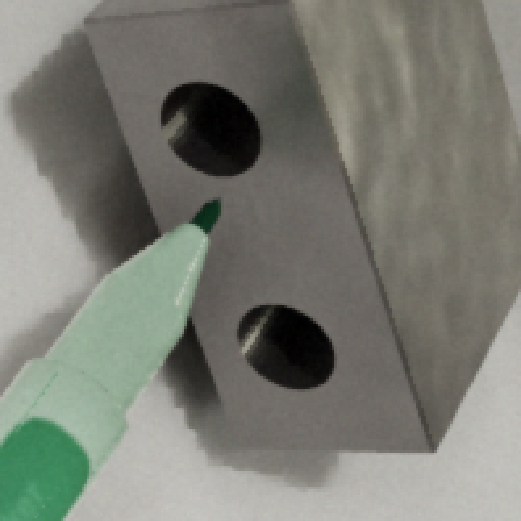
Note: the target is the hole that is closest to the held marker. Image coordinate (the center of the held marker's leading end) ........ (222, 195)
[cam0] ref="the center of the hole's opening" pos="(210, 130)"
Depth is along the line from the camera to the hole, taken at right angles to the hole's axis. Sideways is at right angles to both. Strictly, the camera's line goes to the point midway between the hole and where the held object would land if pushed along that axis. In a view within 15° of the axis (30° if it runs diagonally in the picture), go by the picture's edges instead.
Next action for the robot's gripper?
Tilt the held marker's rear end 15° closer to the camera, pivoting on its leading end. Move the held marker 4.4 mm left and 1.5 mm closer to the camera. Then push it straight in.
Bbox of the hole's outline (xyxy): [160, 82, 261, 176]
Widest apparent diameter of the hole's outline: 111 px
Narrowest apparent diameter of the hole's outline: 84 px
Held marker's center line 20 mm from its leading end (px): (106, 357)
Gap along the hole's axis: 4.4 mm
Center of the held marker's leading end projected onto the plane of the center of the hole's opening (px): (241, 169)
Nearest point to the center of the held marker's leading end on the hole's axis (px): (190, 155)
